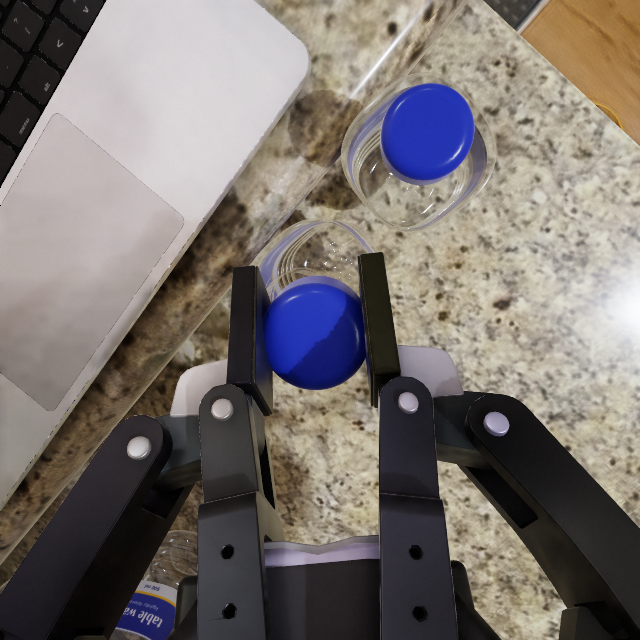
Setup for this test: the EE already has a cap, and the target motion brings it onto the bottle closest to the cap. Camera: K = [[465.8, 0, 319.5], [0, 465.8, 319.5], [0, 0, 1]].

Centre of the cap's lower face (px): (317,325)
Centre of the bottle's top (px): (294,306)
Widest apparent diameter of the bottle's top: 67 px
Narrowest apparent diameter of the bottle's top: 64 px
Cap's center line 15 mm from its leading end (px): (314,336)
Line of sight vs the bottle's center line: 14.8°
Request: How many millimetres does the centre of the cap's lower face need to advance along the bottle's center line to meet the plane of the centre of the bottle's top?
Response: Hard to tell from nearly end-on: probably 19 to 38 mm. A side view would help.
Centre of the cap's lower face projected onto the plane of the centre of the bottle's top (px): (329,308)
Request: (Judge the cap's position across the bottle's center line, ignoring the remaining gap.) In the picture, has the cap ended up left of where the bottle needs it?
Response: No
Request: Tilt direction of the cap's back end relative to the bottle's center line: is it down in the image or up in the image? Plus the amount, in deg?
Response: 0.3° down
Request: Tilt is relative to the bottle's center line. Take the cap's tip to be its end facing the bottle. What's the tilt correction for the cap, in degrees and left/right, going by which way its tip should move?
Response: 5.5° right
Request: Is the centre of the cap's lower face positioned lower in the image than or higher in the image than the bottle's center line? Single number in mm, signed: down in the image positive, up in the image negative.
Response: +1
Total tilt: 5.5°
